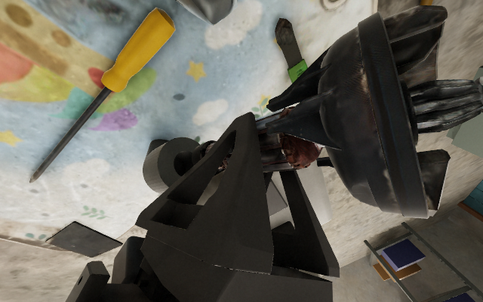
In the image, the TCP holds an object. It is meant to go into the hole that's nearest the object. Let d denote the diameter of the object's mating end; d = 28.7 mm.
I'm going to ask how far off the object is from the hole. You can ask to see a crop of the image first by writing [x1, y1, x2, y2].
[150, 80, 310, 240]
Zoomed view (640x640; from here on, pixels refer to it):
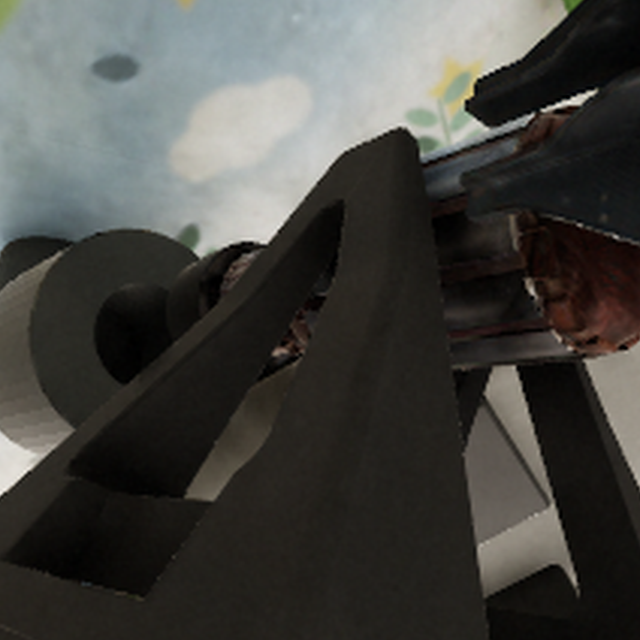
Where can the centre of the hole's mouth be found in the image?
(148, 336)
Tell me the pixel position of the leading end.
(214, 314)
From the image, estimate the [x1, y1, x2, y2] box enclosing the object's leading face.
[163, 260, 259, 370]
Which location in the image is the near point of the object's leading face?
(165, 329)
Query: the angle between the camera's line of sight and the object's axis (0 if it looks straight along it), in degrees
33°
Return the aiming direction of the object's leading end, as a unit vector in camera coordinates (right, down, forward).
[-0.70, 0.16, 0.69]
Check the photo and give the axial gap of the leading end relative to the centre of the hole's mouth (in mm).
31.6 mm
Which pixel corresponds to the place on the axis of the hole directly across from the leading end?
(215, 314)
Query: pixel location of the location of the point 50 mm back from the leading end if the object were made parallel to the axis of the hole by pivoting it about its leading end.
(367, 265)
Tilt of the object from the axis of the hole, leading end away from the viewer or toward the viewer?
Away
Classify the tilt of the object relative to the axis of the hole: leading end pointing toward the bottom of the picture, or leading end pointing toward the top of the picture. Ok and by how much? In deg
Up, 3°
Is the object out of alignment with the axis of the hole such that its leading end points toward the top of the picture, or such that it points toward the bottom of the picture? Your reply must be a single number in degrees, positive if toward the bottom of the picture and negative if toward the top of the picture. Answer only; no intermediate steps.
-3
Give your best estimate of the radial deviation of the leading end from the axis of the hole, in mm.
0.5 mm
